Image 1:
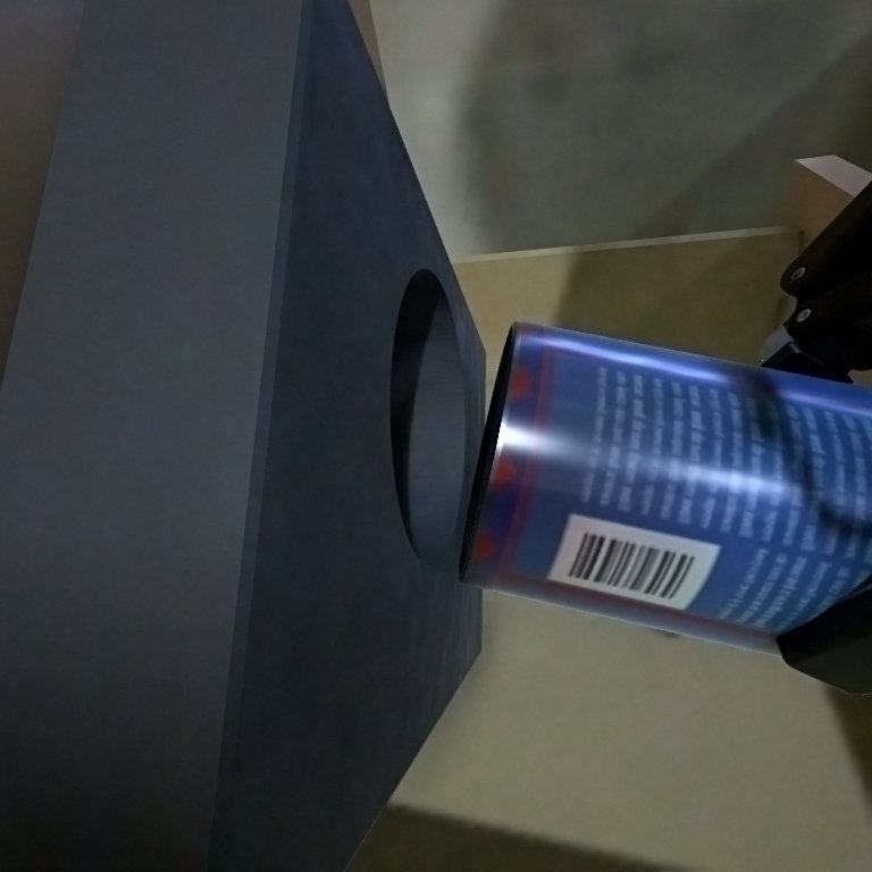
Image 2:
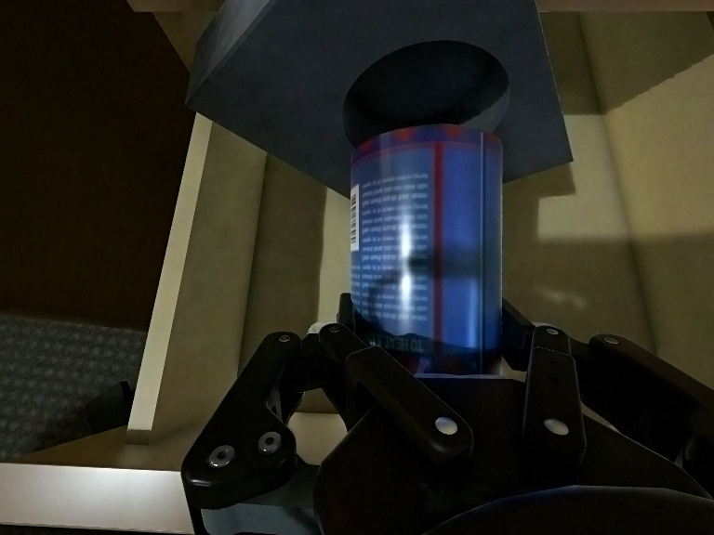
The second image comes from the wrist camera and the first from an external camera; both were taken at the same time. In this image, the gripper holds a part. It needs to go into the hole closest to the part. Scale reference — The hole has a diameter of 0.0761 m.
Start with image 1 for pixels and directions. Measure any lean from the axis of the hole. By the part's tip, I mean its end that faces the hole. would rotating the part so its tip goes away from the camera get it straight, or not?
yes
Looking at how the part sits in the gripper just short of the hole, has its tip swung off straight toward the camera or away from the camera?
Its tip has swung 10° toward the camera.
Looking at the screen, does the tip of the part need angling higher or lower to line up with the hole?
Lower
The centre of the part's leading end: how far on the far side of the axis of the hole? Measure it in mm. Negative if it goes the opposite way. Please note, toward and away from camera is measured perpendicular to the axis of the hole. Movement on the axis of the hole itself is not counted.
10.6
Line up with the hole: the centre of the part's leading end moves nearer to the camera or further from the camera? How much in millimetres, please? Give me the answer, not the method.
nearer, 10.6 mm
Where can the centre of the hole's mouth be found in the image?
(438, 419)
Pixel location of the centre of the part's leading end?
(484, 450)
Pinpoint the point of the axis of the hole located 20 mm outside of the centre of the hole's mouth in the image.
(514, 417)
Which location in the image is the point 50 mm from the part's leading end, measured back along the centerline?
(662, 488)
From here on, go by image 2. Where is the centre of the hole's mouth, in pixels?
(421, 119)
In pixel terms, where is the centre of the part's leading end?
(422, 156)
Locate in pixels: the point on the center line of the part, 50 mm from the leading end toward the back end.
(422, 254)
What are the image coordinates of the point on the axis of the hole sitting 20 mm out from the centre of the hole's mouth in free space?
(424, 155)
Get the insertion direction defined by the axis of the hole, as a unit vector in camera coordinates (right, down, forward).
[0.00, -0.96, 0.28]
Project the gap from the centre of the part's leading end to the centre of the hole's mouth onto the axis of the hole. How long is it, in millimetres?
10.6 mm
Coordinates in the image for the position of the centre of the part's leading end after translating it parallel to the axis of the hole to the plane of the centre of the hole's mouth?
(421, 139)
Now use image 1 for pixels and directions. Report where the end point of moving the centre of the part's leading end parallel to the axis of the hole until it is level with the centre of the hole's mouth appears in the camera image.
(447, 450)
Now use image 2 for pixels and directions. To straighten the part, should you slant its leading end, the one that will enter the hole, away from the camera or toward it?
away
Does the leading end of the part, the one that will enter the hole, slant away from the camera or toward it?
toward
